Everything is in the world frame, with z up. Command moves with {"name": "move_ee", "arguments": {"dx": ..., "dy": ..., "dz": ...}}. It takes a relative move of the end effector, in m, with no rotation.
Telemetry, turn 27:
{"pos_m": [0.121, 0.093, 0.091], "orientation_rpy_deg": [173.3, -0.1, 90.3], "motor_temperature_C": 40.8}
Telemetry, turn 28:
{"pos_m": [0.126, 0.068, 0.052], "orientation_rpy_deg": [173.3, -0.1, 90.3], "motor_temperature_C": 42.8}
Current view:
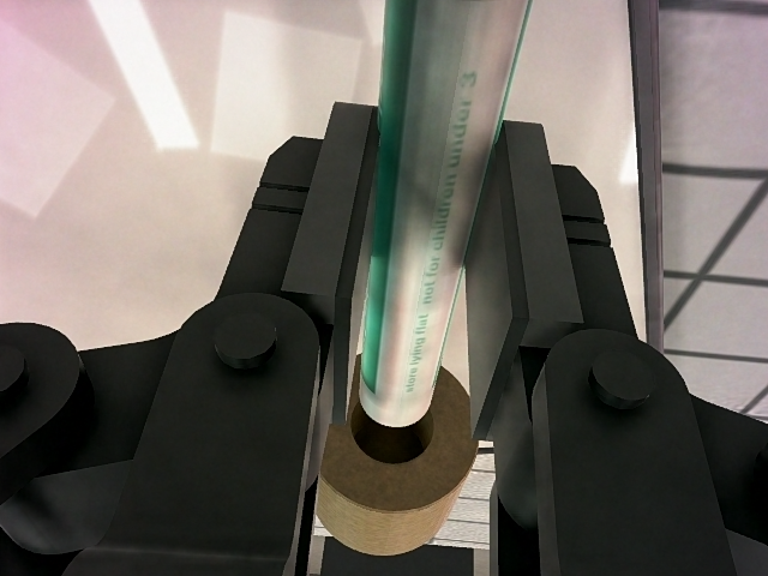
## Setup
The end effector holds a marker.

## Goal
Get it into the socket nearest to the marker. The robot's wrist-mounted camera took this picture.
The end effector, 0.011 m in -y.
{"name": "move_ee", "arguments": {"dx": 0.000, "dy": -0.011, "dz": 0.000}}
